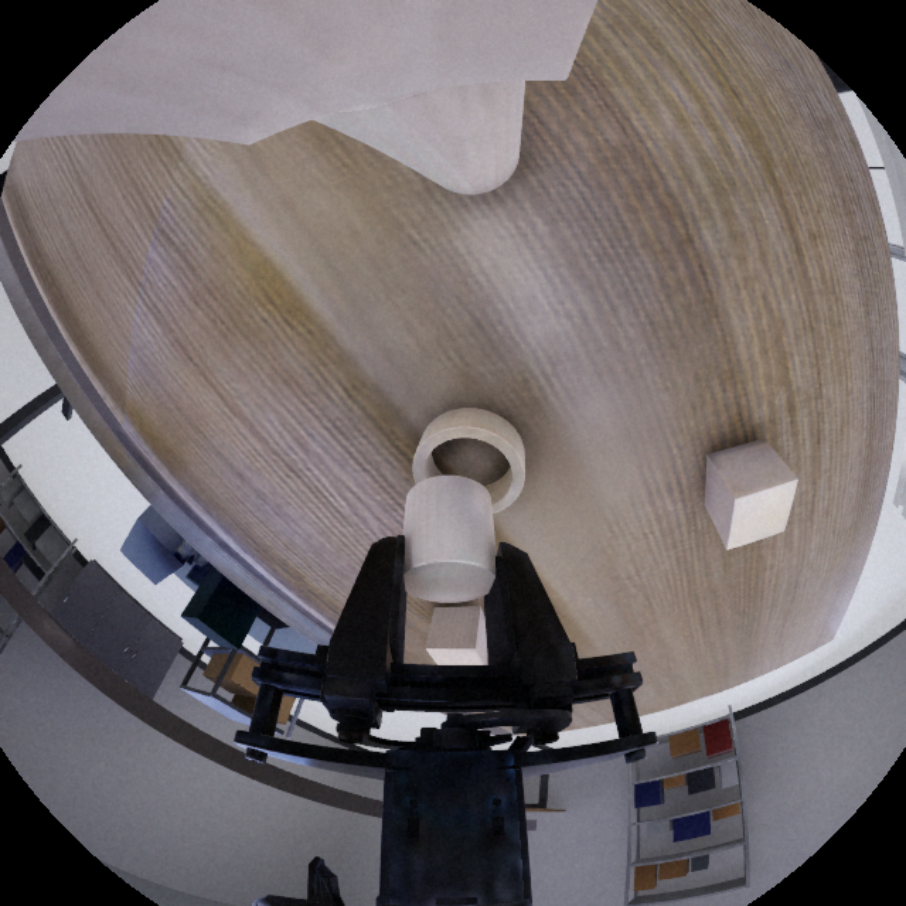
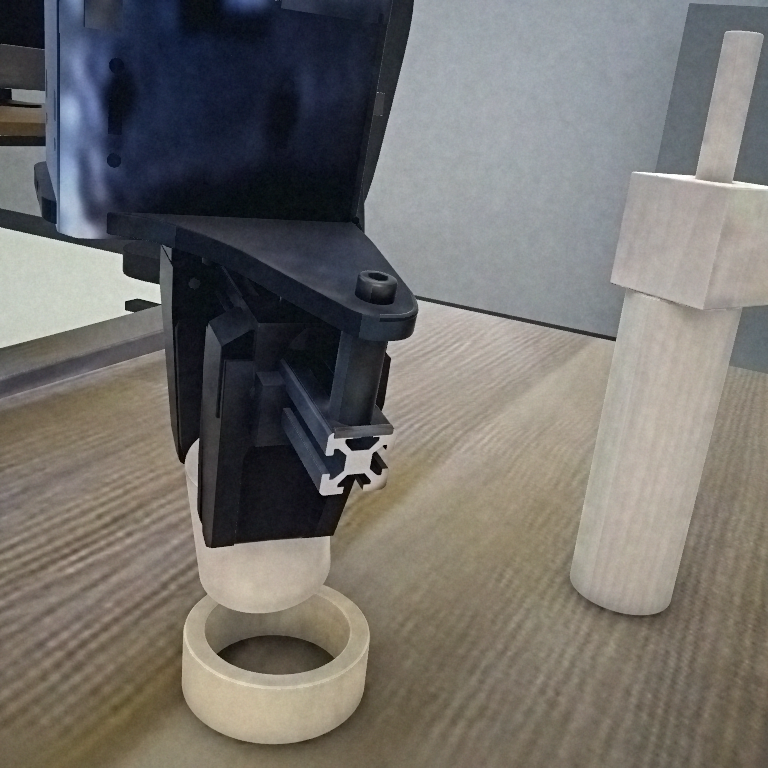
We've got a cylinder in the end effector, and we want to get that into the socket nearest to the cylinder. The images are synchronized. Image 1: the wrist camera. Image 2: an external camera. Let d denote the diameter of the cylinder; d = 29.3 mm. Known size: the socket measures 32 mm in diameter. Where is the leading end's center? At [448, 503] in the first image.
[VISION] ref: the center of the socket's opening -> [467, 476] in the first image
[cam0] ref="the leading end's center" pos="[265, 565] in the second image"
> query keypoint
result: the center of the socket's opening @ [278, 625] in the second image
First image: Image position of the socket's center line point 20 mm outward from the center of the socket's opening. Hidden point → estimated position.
[460, 513]
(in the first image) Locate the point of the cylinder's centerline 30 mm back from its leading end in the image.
[448, 582]
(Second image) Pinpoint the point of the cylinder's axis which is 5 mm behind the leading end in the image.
[264, 548]
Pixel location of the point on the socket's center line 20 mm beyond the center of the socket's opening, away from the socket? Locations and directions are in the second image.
[284, 547]
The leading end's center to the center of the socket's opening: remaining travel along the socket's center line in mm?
13 mm
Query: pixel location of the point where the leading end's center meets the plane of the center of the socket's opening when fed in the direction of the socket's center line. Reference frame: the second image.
[262, 614]
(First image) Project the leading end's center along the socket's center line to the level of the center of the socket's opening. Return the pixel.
[454, 479]
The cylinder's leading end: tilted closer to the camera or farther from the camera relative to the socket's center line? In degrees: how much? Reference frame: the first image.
closer, 9°
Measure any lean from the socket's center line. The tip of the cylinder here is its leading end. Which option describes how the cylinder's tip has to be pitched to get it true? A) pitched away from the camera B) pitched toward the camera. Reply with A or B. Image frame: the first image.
A
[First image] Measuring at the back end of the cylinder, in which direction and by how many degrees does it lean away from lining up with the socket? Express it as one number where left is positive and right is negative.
-10°
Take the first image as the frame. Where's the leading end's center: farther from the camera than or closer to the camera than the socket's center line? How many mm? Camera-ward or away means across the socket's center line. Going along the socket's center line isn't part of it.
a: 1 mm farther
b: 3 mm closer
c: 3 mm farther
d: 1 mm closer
c
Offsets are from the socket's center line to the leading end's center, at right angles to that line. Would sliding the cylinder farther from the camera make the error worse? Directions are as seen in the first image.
Yes
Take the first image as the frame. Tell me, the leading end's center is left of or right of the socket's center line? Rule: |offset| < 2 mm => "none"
left
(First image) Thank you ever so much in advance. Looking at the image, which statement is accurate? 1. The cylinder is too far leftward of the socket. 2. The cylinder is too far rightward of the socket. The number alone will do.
1
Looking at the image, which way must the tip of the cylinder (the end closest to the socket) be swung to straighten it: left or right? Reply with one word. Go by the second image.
left
